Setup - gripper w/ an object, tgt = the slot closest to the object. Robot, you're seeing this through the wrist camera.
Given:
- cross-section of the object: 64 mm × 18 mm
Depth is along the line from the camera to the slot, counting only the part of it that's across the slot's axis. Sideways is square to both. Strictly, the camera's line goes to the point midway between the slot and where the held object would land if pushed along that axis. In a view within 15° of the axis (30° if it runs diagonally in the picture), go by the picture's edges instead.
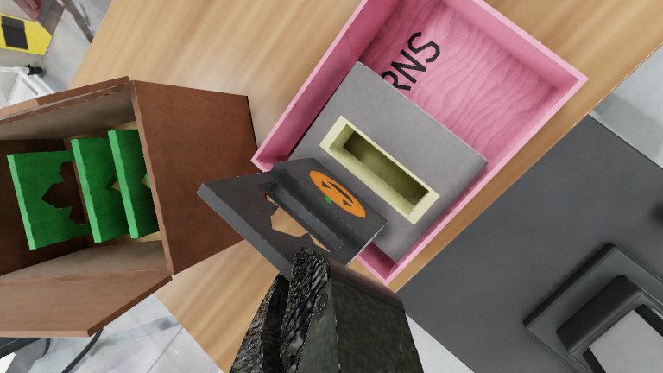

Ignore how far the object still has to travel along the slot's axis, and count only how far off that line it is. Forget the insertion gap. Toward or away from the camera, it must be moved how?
Toward the camera

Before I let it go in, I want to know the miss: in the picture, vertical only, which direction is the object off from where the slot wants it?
Down

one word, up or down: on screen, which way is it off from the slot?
down

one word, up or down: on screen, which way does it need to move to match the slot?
up
